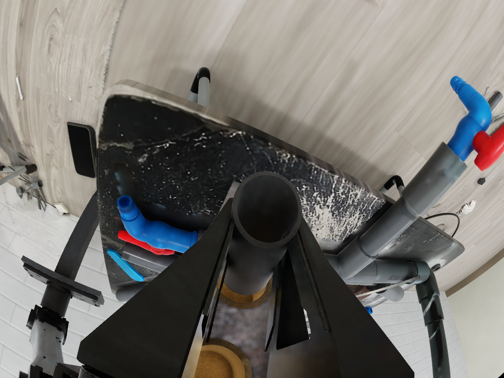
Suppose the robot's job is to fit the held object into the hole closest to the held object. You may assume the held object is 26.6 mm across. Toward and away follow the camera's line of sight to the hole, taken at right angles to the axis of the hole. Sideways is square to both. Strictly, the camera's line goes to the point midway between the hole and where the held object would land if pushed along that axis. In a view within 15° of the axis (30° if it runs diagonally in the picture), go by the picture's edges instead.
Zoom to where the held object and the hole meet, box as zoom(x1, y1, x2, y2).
zoom(170, 170, 350, 350)
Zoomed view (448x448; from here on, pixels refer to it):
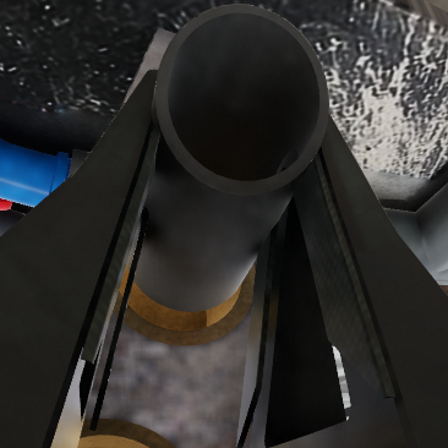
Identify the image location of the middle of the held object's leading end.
(186, 256)
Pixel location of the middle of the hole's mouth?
(179, 269)
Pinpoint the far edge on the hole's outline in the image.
(205, 221)
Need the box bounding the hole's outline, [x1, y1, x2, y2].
[113, 213, 241, 330]
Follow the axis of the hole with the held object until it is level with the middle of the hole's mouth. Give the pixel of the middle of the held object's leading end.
(182, 263)
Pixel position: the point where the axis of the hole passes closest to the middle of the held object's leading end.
(182, 262)
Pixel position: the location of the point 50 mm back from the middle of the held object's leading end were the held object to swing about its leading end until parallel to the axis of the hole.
(261, 115)
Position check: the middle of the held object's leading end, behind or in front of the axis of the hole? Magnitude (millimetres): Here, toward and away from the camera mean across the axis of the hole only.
Behind, 1.8 mm
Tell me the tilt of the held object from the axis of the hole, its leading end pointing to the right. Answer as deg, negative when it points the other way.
4
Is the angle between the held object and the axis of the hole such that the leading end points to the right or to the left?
Right
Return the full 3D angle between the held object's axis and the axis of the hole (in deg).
4°
